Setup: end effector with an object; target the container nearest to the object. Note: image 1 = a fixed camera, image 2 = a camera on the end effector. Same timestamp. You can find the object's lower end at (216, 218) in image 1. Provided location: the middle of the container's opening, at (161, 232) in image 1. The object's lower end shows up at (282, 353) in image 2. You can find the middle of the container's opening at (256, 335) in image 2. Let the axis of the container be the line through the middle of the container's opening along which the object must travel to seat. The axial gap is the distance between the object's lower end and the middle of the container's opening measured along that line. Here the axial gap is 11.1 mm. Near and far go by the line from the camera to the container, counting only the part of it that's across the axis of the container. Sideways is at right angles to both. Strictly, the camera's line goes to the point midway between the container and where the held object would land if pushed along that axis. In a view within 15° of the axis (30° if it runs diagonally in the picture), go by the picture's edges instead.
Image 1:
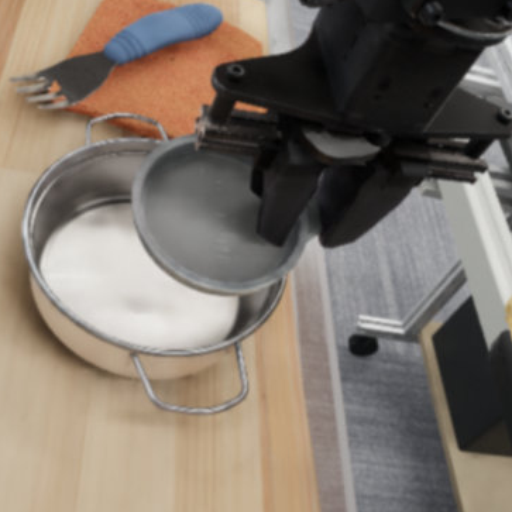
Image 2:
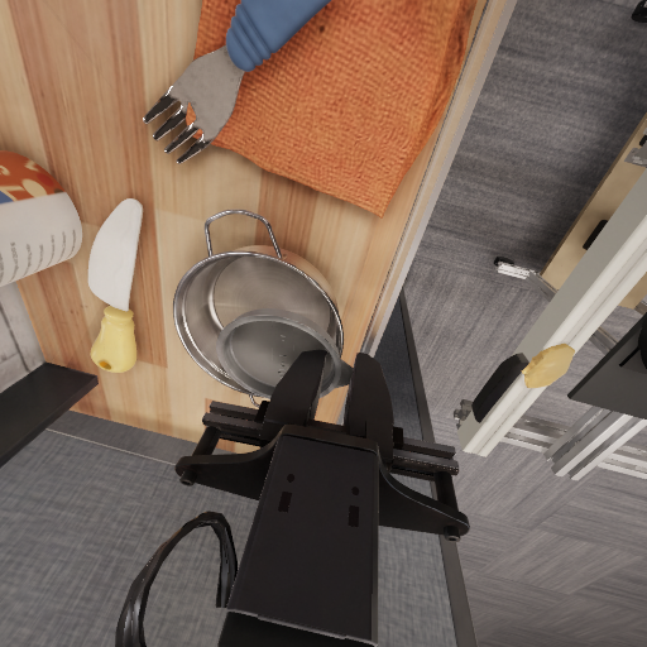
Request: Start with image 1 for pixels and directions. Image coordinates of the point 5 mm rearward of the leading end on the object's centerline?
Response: (220, 211)

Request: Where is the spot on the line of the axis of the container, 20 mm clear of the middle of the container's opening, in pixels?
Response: (174, 197)

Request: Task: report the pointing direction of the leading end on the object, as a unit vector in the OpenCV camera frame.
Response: [-0.30, 0.56, 0.77]

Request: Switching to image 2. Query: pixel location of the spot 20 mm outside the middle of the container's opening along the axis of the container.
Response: (243, 358)

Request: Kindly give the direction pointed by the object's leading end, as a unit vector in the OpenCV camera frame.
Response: [0.15, -0.64, 0.76]

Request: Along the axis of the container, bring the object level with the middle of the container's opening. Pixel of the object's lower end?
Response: (287, 341)

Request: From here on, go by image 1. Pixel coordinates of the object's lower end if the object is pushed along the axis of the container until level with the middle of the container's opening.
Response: (208, 237)

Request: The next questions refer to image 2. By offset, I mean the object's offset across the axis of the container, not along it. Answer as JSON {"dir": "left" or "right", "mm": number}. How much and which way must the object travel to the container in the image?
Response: {"dir": "left", "mm": 16.5}

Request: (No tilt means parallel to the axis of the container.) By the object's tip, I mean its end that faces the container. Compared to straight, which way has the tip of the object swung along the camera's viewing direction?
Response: Toward the camera

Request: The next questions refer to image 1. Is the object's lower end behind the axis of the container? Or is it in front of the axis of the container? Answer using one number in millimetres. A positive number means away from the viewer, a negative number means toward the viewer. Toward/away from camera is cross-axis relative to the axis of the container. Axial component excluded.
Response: 6.3

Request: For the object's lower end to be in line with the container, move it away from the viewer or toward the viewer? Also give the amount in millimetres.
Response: 6.3 mm toward

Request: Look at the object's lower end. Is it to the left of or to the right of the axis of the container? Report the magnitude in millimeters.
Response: 16.3 mm right

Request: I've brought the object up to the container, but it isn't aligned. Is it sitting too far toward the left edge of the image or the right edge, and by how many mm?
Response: The right edge, 16.3 mm
